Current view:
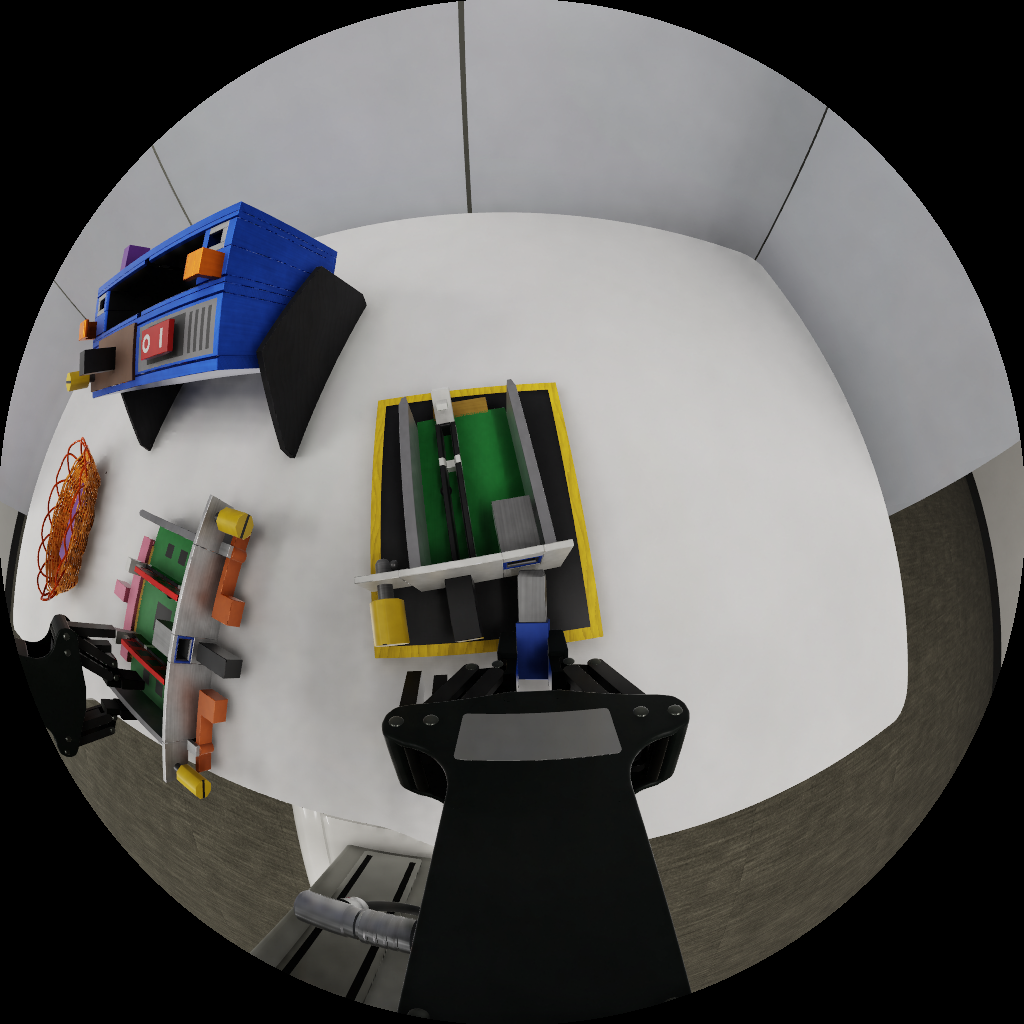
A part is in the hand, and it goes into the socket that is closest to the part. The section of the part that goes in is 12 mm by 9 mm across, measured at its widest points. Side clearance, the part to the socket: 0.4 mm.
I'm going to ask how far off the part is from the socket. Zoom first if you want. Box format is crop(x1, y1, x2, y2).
crop(450, 520, 590, 660)
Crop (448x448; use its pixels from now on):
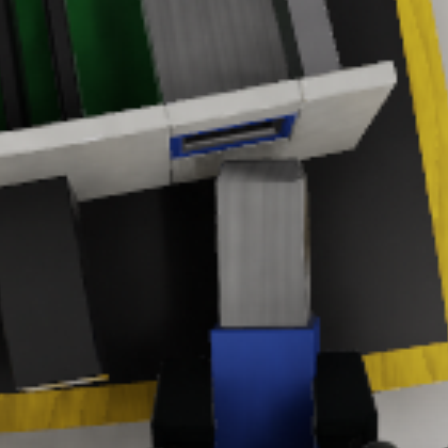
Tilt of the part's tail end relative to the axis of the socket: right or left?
left
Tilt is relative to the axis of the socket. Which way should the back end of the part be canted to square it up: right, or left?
It should be canted right.
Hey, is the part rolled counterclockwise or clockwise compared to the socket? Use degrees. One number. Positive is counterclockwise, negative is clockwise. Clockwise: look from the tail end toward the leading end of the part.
+11
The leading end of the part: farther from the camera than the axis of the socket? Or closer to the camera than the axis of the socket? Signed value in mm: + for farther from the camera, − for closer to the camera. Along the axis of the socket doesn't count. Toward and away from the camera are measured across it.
+6.1
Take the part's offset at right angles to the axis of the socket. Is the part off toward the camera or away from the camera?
away from the camera
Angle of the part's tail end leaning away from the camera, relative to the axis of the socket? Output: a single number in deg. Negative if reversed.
+12
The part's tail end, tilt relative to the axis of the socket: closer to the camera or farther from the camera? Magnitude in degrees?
farther, 12°
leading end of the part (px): (261, 159)
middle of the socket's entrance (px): (232, 137)
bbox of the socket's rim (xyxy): [183, 118, 284, 155]
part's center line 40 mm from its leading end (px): (268, 438)
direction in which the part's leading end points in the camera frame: [-0.03, -0.99, 0.15]
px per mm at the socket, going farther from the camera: 1.6
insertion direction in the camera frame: [-0.19, -0.91, 0.36]
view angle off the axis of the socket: 77°
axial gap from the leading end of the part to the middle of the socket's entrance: 2.5 mm
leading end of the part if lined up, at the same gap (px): (236, 155)
